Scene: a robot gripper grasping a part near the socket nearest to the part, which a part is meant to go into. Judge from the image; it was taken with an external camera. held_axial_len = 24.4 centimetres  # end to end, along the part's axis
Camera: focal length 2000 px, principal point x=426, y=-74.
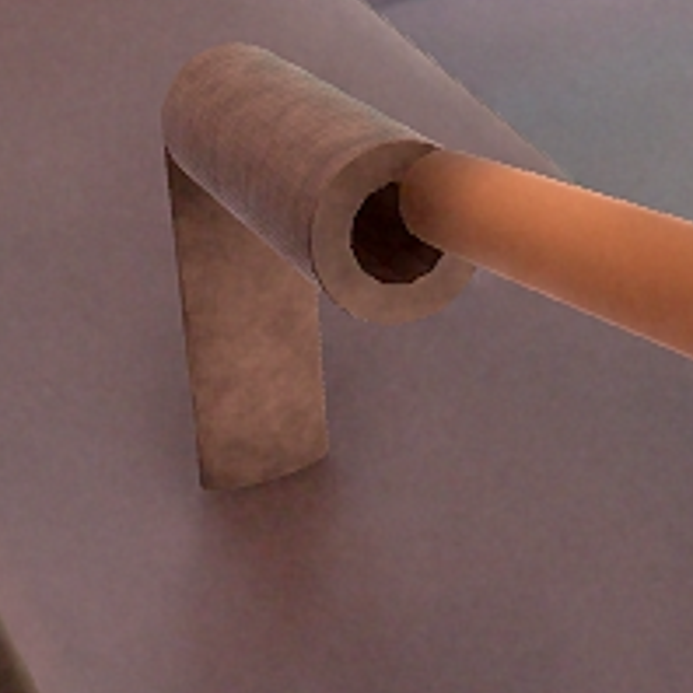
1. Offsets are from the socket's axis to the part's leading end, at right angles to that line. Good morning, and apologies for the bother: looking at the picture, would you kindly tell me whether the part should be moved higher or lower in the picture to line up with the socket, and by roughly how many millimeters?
Lower, by 2.9 mm

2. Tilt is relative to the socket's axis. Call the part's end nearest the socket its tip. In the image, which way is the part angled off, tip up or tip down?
Tip down

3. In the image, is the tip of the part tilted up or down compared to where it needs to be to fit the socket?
down

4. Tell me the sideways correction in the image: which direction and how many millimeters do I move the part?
Left, 2.5 mm

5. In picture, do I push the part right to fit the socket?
No
